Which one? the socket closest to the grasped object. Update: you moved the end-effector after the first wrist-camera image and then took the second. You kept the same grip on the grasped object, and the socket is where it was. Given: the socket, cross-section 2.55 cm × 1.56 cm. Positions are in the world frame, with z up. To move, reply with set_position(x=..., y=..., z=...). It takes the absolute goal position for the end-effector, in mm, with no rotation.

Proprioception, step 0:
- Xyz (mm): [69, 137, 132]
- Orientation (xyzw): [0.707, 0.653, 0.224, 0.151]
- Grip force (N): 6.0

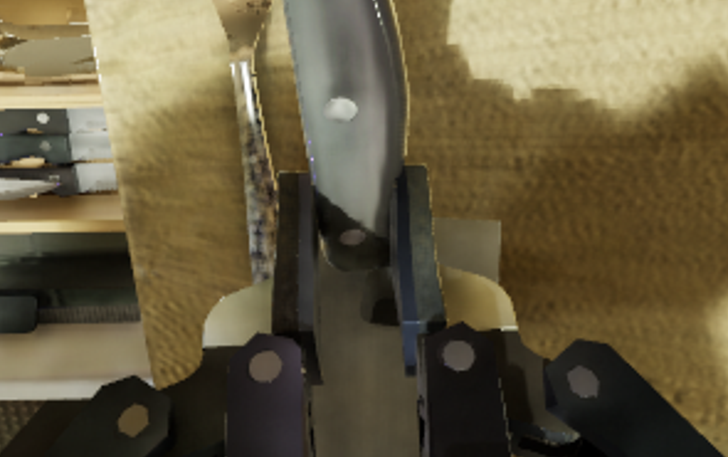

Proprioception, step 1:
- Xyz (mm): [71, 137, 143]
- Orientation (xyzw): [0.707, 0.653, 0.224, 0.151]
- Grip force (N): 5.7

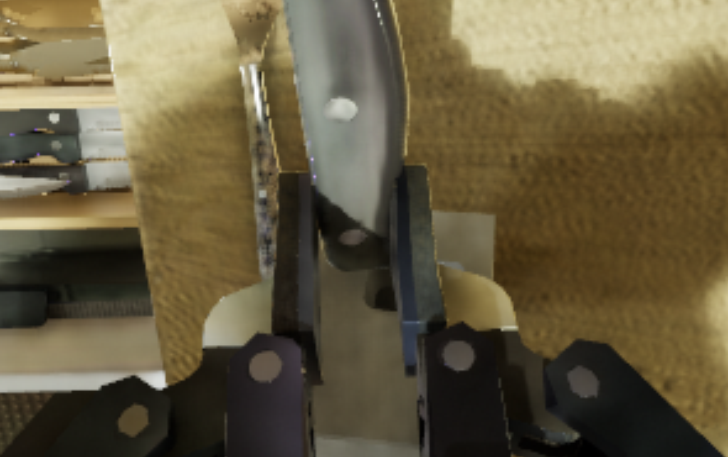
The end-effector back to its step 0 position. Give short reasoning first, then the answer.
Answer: Now at [71, 137, 143]
Move by [-2, 0, -11]
x: 71 - 2 = 69
y: 137 + 0 = 137
z: 143 - 11 = 132
Final answer: set_position(x=69, y=137, z=132)
